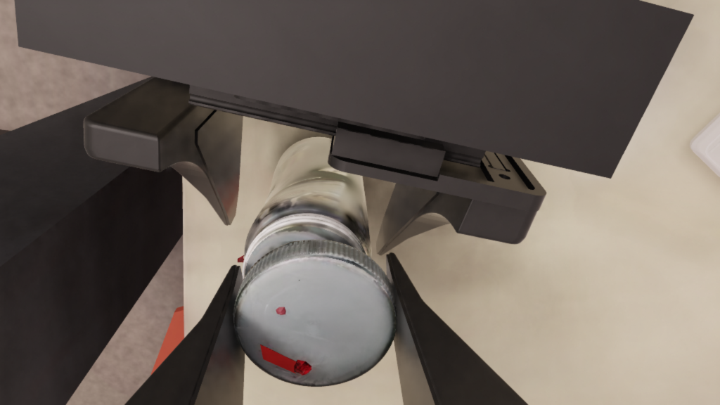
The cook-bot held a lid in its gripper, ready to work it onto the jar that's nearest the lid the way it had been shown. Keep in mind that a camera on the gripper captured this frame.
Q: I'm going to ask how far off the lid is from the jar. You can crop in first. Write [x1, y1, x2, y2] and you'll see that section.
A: [150, 95, 460, 405]
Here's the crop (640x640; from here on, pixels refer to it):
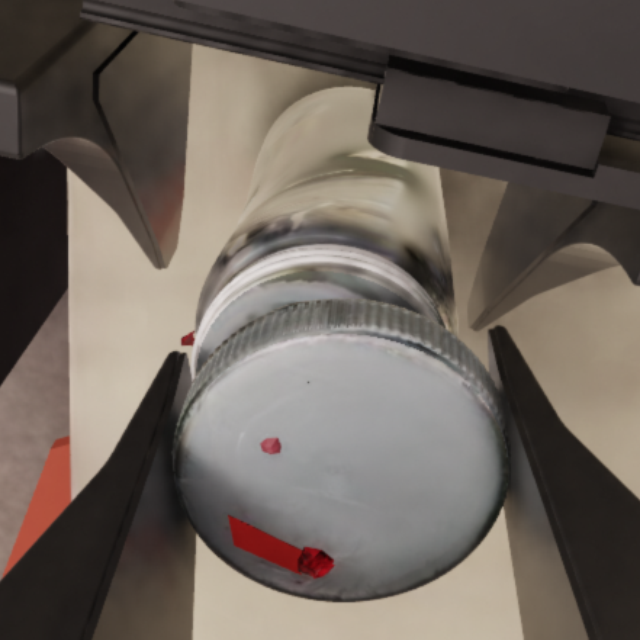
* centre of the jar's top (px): [322, 383]
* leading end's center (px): [345, 437]
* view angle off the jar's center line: 32 degrees
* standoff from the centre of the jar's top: 14.2 mm
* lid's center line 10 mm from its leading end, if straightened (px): [342, 474]
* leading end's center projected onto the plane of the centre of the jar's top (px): [349, 390]
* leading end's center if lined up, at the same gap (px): [316, 430]
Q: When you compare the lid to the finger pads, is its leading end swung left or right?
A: right
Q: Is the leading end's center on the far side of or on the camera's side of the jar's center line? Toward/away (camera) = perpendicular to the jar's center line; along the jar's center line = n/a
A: far side
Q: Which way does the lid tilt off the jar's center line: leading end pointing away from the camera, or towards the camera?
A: towards
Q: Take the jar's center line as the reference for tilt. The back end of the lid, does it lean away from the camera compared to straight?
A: Yes
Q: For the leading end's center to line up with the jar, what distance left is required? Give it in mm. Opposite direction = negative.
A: +4.9
